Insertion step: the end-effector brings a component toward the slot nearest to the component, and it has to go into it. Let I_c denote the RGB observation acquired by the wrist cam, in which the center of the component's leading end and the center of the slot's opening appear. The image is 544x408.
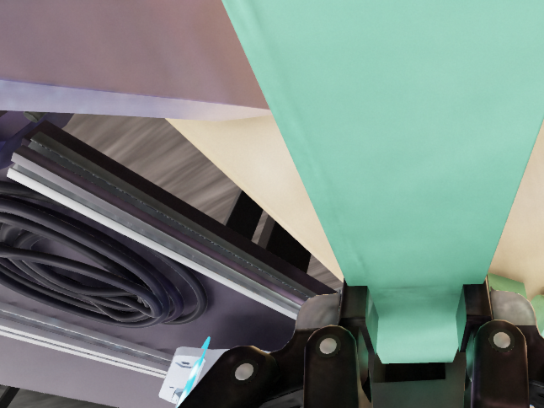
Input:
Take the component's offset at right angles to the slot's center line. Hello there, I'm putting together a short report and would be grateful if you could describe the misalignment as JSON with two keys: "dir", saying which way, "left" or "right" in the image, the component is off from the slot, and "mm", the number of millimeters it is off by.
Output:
{"dir": "right", "mm": 7}
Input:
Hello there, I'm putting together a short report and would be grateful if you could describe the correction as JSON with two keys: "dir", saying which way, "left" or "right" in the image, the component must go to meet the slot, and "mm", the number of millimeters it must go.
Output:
{"dir": "left", "mm": 7}
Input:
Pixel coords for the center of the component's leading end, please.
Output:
x=416, y=297
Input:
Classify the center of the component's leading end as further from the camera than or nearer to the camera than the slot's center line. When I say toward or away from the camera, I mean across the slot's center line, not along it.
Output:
Further
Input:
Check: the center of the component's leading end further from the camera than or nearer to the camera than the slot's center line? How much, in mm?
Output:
Further, 6 mm
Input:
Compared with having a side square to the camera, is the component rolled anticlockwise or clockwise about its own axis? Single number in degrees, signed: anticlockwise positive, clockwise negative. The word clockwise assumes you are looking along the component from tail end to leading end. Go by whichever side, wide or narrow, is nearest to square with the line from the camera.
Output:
-1
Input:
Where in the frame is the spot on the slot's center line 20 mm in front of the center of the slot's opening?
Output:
x=404, y=297
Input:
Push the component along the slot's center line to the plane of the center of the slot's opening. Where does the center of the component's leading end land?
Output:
x=419, y=308
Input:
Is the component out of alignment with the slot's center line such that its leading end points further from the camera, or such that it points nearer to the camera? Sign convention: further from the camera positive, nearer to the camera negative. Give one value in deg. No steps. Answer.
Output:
13
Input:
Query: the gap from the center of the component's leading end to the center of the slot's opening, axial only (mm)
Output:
10 mm
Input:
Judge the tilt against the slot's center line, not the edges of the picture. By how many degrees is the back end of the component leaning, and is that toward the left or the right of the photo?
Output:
4°, toward the right.
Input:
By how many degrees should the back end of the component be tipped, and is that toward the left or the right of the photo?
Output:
4°, toward the left.
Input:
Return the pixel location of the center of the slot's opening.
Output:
x=409, y=318
